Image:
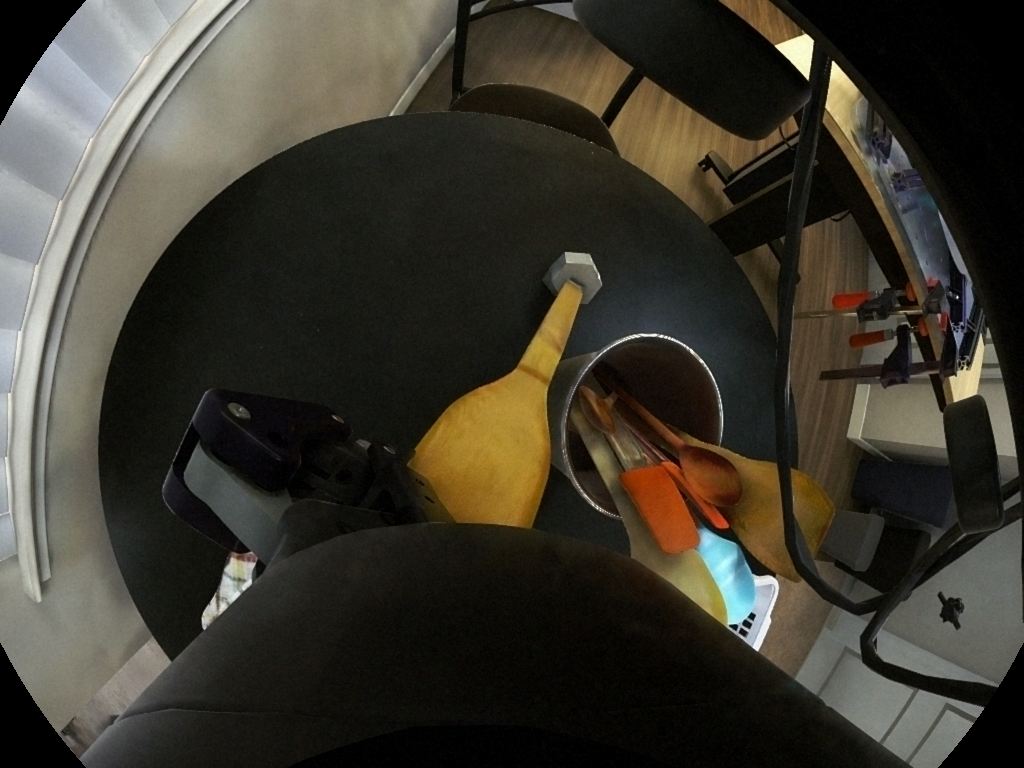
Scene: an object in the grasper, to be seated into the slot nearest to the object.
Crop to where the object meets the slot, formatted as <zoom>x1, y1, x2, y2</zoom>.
<zoom>540, 230, 640, 330</zoom>
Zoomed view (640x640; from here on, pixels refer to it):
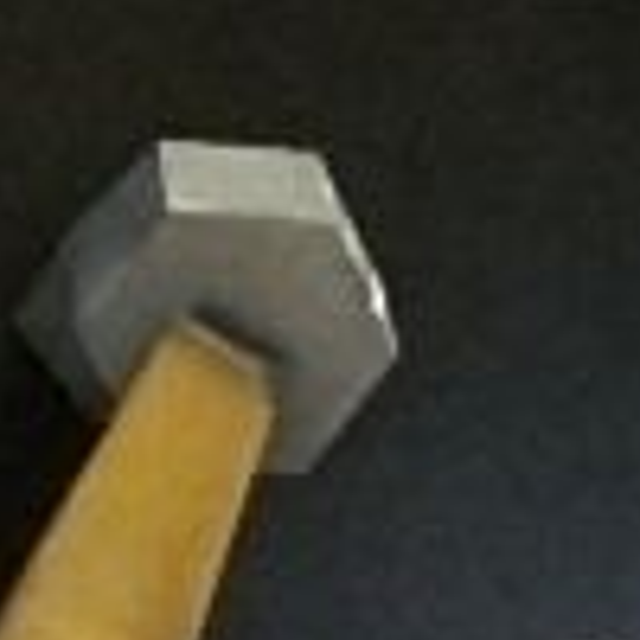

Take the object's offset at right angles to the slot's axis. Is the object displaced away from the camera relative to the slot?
Yes

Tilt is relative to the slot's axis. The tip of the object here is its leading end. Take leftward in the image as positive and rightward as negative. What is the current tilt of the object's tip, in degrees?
-11°

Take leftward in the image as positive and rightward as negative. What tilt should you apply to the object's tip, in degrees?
11°

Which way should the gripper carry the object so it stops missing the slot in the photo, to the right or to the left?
It should carry it to the right.

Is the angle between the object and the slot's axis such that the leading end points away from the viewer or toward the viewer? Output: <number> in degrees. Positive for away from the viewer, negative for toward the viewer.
7

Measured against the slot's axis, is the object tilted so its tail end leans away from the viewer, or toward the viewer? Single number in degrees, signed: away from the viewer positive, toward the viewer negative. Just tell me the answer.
-7
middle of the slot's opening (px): (238, 344)
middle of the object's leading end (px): (219, 369)
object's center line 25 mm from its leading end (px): (191, 425)
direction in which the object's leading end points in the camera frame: [0.30, -0.53, 0.79]
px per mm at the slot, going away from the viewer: 6.0
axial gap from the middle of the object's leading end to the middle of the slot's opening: 3 mm
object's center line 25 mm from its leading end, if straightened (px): (229, 441)
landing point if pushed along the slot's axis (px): (218, 361)
